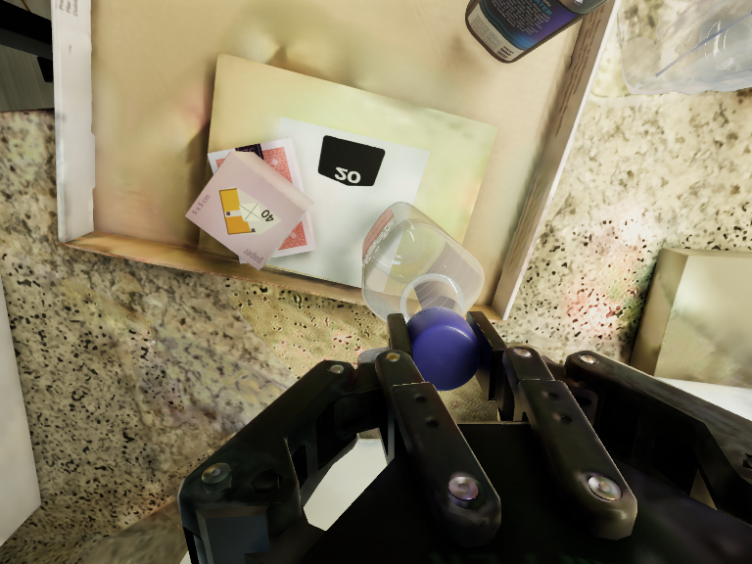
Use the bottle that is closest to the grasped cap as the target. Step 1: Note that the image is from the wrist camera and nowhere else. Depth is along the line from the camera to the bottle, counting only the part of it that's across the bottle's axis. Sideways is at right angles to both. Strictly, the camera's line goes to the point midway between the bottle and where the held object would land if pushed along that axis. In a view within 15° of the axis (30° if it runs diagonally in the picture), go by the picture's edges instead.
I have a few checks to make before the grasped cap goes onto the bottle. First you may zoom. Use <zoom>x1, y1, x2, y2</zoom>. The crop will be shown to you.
<zoom>360, 250, 490, 380</zoom>
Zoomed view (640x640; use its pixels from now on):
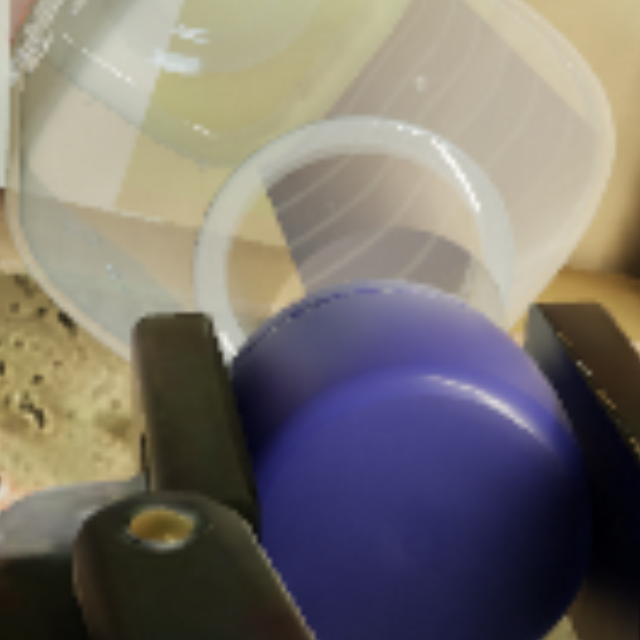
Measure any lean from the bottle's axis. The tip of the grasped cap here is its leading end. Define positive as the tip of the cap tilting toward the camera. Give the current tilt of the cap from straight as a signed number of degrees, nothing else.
-2
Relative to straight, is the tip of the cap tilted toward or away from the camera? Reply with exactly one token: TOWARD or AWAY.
AWAY
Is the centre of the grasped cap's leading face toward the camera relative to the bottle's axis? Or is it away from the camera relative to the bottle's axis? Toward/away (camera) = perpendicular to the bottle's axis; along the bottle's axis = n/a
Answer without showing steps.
away
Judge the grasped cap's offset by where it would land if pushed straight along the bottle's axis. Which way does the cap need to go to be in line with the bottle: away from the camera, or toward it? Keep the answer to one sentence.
It needs to go toward the camera.
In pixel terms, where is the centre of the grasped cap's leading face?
(370, 429)
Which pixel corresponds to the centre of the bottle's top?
(387, 342)
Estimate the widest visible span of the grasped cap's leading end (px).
330 px
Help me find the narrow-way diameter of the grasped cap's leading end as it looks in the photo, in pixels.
298 px
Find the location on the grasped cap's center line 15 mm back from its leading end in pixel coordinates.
(401, 504)
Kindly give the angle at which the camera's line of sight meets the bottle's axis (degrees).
26°
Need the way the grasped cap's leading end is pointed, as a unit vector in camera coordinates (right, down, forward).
[-0.01, -0.27, 0.96]
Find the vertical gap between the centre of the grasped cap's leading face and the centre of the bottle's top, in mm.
11.2 mm
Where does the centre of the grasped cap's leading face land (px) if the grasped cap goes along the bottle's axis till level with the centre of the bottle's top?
(349, 376)
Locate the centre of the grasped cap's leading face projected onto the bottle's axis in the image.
(410, 392)
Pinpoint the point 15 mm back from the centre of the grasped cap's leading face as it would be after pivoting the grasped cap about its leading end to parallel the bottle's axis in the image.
(403, 511)
